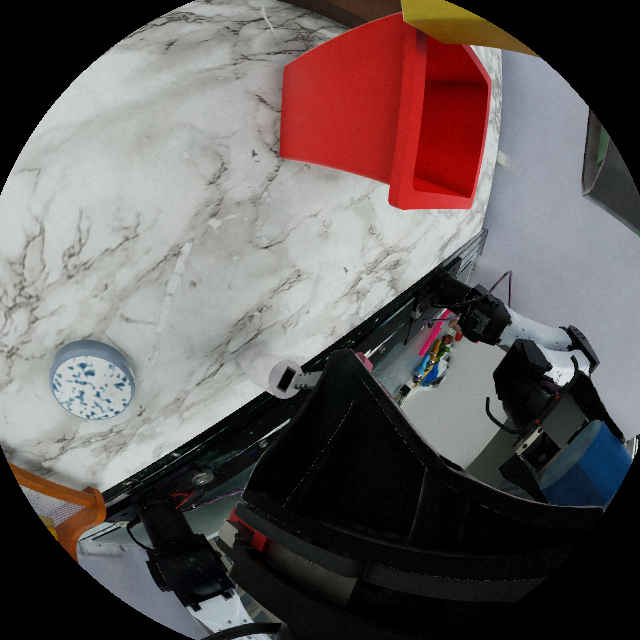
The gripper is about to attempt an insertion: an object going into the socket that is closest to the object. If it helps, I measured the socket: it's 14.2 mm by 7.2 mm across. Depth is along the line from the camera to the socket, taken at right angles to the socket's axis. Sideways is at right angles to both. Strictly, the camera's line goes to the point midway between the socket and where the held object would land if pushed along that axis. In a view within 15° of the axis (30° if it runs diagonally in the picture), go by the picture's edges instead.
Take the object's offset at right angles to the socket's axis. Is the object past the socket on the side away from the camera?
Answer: No

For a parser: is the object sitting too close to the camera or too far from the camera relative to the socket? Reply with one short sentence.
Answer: It is too close to the camera.

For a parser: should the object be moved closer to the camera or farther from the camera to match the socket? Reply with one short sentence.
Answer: It should be moved farther from the camera.

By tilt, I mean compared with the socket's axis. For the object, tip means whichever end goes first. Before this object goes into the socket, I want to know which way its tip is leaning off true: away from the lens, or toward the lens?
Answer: Toward the lens

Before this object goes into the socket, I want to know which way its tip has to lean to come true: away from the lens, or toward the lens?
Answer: Away from the lens

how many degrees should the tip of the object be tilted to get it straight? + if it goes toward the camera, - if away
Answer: -6°

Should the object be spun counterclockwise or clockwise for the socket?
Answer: Counterclockwise

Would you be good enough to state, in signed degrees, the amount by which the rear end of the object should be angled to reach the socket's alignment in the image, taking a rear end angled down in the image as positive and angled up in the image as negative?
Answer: +17°

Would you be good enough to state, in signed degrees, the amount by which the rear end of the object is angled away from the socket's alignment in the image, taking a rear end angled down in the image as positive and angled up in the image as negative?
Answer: -17°
